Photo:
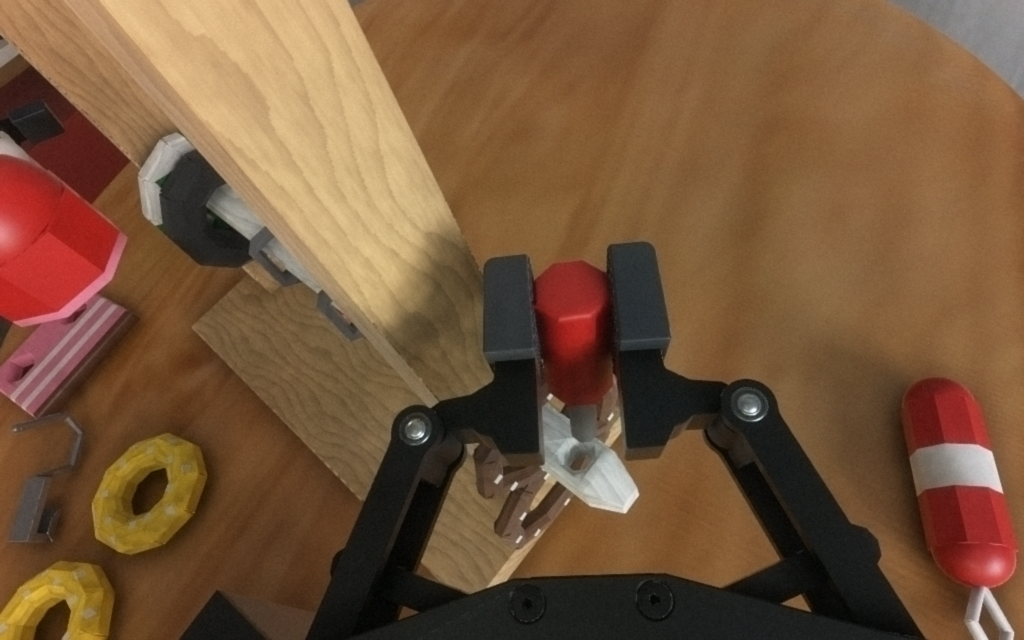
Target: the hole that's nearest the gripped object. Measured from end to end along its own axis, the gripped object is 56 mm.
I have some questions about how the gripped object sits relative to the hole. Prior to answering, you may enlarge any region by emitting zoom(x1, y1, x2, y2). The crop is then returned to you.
zoom(500, 360, 640, 500)
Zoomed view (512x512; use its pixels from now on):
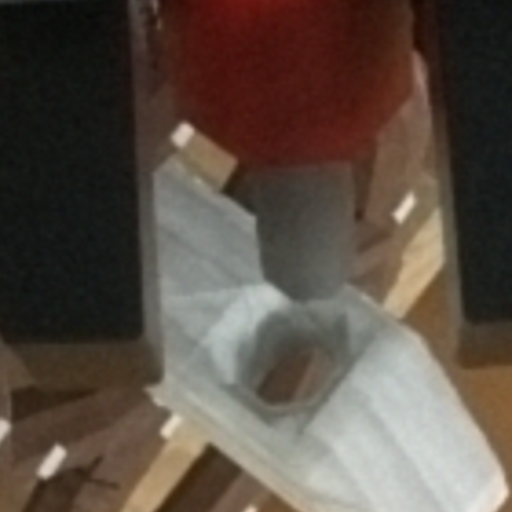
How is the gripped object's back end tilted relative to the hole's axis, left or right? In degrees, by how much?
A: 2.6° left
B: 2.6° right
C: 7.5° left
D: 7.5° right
D
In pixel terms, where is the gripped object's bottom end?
[310, 284]
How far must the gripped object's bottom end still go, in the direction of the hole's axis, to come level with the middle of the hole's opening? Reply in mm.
10.4 mm
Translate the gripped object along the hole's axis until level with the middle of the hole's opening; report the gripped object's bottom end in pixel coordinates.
[332, 338]
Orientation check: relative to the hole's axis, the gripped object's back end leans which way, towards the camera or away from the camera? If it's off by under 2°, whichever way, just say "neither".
away
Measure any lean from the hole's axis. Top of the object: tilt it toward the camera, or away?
Toward
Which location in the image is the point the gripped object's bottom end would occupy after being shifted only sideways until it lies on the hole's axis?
[256, 295]
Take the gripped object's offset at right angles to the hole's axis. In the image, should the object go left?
Yes
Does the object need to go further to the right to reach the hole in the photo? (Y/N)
N
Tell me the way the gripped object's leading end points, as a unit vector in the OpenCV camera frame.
[0.14, 0.60, 0.79]
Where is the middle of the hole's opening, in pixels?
[281, 348]
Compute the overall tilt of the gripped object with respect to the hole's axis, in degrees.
7.9
